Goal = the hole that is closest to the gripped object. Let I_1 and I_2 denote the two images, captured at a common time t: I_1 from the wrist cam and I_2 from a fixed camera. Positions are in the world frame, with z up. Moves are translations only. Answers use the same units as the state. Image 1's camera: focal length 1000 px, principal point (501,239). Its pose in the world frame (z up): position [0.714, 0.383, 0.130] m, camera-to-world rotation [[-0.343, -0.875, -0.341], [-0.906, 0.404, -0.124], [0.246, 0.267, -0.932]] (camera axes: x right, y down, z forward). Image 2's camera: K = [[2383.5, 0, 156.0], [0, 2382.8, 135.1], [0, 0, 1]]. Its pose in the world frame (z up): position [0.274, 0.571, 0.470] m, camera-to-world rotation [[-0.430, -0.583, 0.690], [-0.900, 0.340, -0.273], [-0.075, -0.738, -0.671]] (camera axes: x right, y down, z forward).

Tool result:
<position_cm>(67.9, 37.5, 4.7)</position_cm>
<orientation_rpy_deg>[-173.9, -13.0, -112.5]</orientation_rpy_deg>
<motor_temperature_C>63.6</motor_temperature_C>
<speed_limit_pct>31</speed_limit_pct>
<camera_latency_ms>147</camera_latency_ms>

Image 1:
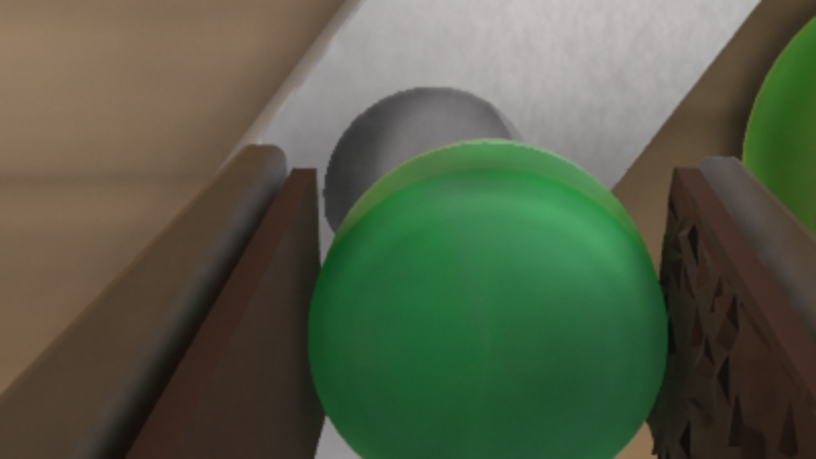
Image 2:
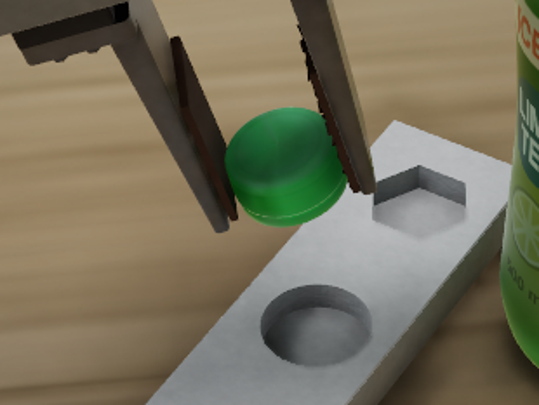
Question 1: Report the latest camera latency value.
147 ms

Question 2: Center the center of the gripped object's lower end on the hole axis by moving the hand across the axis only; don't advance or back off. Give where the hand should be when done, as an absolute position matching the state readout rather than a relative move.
(67.5, 37.2, 4.7)
